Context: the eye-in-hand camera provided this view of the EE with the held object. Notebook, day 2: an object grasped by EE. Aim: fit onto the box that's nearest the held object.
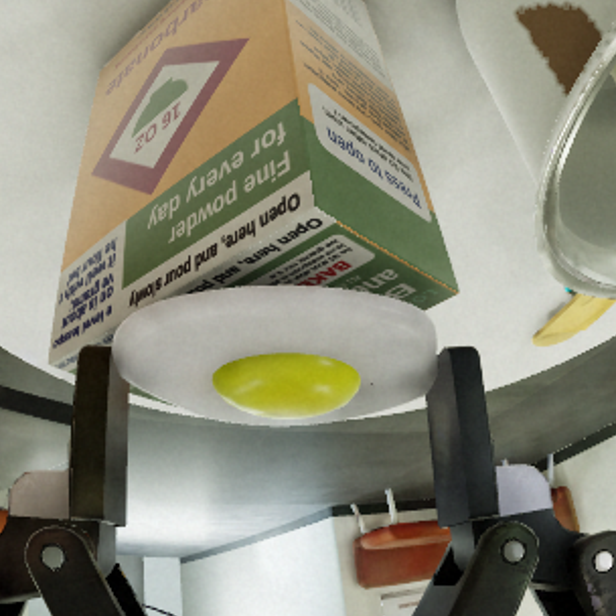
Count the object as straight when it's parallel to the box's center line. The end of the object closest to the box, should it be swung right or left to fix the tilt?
It should be swung left.
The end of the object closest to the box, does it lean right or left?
It leans right.
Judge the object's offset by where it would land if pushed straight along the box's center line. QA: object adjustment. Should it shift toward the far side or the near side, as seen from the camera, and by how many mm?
Far side, 4.9 mm
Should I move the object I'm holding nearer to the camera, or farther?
I should move it farther.
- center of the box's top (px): (236, 342)
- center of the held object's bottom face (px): (284, 362)
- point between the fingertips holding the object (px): (279, 340)
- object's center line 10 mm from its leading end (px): (285, 404)
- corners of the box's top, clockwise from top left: (43, 367), (317, 204), (461, 295), (193, 414)
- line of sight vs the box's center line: 64°
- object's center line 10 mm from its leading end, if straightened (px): (289, 404)
